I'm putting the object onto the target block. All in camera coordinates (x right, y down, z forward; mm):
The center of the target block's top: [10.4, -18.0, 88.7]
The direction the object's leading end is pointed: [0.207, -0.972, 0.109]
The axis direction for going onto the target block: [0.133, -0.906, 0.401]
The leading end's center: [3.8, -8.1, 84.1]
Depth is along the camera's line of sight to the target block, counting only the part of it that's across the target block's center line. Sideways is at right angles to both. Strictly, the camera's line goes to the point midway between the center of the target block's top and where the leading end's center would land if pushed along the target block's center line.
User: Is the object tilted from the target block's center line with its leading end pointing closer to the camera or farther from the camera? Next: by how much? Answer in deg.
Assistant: Closer, 17°
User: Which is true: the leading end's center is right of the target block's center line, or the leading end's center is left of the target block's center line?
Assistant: Left
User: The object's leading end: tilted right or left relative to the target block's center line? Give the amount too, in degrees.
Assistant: Right, 5°
